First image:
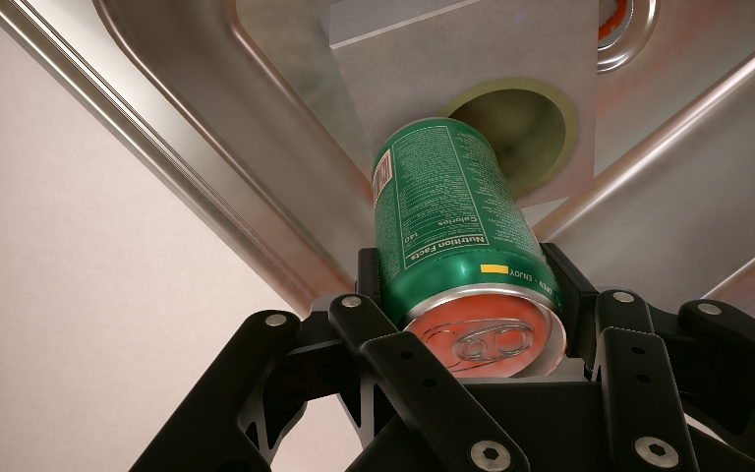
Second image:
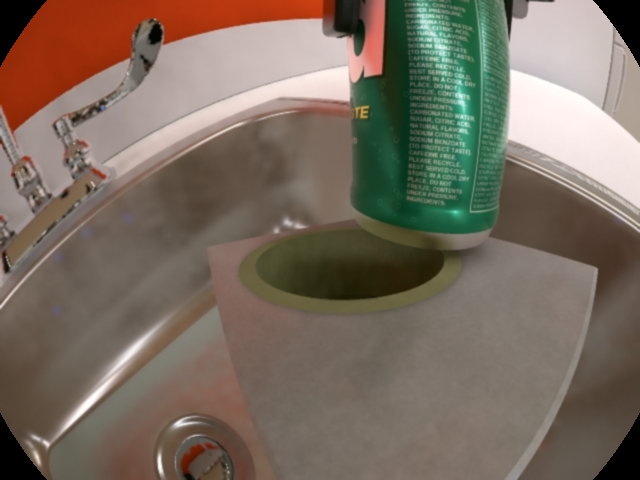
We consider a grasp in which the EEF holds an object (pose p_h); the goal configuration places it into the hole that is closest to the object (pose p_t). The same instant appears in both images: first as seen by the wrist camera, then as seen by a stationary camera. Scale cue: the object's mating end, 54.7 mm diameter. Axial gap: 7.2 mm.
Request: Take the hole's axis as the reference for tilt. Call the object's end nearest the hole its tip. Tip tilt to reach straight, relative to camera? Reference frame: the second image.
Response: 8° toward the camera.

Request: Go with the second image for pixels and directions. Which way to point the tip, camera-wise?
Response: Toward the camera.

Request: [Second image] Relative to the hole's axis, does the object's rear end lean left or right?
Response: Right

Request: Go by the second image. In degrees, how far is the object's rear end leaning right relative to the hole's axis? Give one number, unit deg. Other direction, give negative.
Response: +5

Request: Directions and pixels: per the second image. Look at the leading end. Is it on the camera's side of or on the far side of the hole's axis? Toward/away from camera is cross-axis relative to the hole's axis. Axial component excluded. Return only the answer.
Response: Far side

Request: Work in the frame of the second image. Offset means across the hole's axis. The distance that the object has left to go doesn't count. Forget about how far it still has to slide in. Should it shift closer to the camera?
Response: Yes
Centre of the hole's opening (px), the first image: (497, 148)
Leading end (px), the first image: (432, 170)
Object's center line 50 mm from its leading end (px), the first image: (449, 239)
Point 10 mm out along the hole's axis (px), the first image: (502, 162)
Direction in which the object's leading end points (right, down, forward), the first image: [-0.04, -0.62, 0.79]
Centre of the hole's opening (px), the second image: (349, 252)
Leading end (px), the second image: (422, 219)
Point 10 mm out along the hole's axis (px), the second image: (348, 222)
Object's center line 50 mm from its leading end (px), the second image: (430, 80)
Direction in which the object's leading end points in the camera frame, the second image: [0.02, 0.90, 0.43]
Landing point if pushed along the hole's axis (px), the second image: (421, 237)
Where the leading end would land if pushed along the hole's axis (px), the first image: (430, 159)
